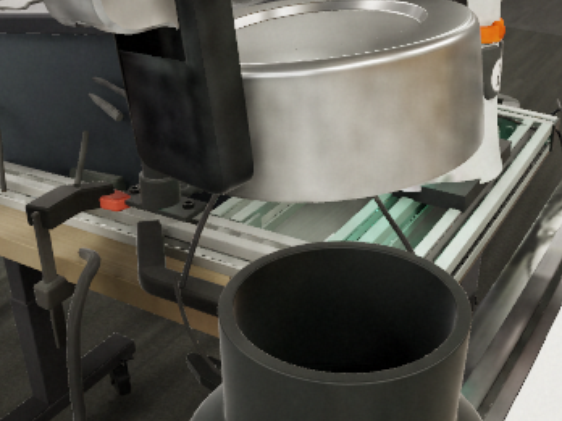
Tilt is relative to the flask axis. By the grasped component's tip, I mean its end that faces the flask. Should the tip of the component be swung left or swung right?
It should be swung left.
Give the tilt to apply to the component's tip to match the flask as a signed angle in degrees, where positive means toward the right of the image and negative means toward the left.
-5°
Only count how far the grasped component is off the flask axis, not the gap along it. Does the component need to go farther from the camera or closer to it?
Closer to the camera, by 10.6 mm.
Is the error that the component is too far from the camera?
Yes
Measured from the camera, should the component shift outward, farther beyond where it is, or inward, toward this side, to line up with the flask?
Inward
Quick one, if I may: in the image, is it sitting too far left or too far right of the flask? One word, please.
left
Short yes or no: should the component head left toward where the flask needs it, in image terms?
No
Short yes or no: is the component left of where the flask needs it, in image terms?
Yes
